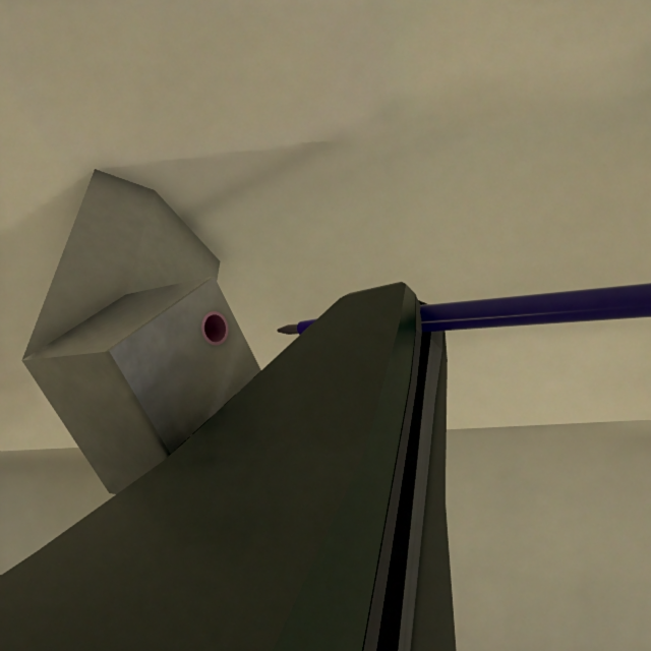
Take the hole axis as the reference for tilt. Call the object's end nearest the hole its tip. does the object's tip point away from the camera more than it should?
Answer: no

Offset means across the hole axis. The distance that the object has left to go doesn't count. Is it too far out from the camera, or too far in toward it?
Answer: Too far out from the camera, 6.3 mm.

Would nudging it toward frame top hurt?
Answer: No

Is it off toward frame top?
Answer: No

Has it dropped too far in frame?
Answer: Yes
